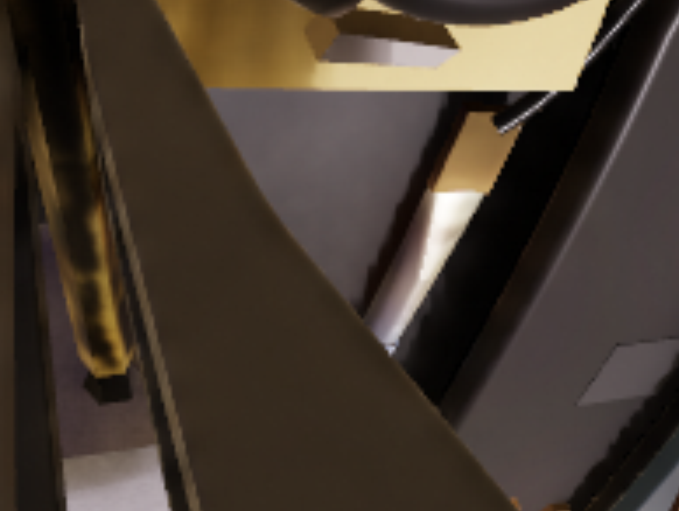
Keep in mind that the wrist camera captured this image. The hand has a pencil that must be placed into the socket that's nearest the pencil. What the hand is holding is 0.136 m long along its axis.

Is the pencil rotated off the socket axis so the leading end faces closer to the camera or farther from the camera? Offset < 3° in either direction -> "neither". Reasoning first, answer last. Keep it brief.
If it were straight, the pencil would be seen about 38° from end-on
It's seen about 31° from end-on
Its tail end leans 38 - 31 = 7° closer to the camera, so its leading end points farther from the camera
=> farther

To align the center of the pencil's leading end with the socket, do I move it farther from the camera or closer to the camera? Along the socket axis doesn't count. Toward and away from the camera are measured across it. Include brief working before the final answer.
Leading end at (107, 354), socket at (112, 380)
Gap along the axis ≈ 3.6 mm
Pushed straight in, it lands at (110, 371)
Its miss has a component of 9.6 px farther from the camera
Scale that way ≈ 5.99 px/mm
Offset = 9.6 / 5.99 = 1.6 mm
=> closer

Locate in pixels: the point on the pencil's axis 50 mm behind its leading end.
(54, 74)

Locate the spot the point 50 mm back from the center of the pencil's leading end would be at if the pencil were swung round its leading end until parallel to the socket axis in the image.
(47, 35)
